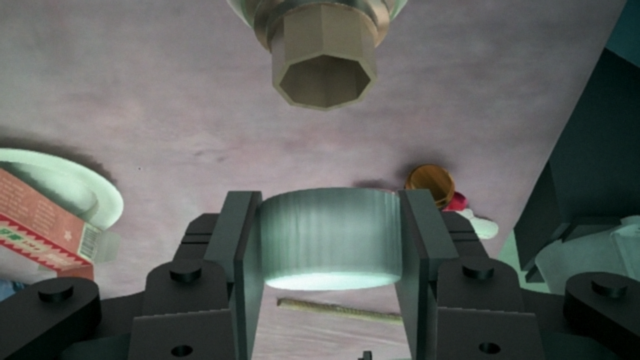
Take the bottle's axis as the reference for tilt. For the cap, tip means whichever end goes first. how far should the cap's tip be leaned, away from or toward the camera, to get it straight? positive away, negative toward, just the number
+13°
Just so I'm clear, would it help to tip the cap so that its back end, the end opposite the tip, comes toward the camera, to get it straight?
Yes
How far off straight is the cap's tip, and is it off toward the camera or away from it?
13°, toward the camera
